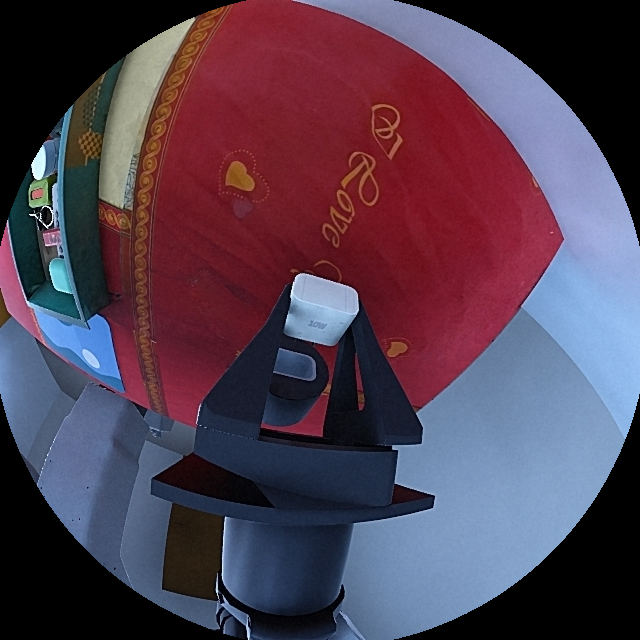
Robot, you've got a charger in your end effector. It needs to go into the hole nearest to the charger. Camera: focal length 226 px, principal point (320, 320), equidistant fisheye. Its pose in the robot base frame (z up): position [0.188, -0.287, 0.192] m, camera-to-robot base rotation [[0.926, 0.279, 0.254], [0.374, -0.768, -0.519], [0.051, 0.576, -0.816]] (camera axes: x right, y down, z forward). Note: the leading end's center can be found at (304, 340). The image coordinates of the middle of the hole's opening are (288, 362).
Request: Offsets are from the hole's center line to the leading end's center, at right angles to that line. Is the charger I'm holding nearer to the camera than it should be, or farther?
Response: It's farther than it should be.
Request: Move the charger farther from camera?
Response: No
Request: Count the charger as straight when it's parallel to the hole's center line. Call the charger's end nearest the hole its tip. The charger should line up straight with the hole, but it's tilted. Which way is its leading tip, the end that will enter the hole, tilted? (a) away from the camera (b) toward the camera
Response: a
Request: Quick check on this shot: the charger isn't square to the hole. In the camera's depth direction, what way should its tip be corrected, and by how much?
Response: Toward the camera, 17°
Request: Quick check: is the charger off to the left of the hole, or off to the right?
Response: It's off to the right.
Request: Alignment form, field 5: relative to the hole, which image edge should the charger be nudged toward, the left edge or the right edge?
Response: Left edge
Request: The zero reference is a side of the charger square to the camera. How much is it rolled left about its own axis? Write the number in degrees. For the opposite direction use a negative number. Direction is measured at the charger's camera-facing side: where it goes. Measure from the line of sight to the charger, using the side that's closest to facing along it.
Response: -14
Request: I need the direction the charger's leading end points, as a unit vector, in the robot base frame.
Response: [0.08, -0.95, -0.29]
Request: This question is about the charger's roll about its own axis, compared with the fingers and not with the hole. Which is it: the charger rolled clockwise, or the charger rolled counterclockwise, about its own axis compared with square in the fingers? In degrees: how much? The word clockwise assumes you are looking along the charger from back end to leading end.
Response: 1° clockwise
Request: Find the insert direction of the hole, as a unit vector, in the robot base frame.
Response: [0.00, -1.00, 0.00]
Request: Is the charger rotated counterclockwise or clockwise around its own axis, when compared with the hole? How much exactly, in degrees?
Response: 2° clockwise
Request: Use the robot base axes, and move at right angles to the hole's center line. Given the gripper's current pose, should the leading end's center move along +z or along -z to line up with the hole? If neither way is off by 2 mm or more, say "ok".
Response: ok
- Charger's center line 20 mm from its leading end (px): (312, 323)
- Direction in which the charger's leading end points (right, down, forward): [-0.30, 0.59, 0.75]
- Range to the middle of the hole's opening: 16.0 cm
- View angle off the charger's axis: 35°
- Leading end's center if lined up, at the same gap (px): (298, 340)
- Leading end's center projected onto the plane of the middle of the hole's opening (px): (293, 363)
